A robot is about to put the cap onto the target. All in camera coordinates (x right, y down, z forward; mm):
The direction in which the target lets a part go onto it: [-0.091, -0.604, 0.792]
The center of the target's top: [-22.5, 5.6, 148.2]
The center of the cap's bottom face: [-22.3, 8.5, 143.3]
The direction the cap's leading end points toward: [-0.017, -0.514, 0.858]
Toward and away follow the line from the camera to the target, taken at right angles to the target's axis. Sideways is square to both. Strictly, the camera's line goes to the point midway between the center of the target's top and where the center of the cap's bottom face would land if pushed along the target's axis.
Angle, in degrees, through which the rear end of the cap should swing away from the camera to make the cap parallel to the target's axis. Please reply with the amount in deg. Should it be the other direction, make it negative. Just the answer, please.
6

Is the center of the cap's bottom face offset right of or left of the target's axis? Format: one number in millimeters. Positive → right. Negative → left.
-0.4

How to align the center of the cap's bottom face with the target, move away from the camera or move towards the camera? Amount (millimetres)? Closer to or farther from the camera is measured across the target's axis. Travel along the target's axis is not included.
0.6 mm away

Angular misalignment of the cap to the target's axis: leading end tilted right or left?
right
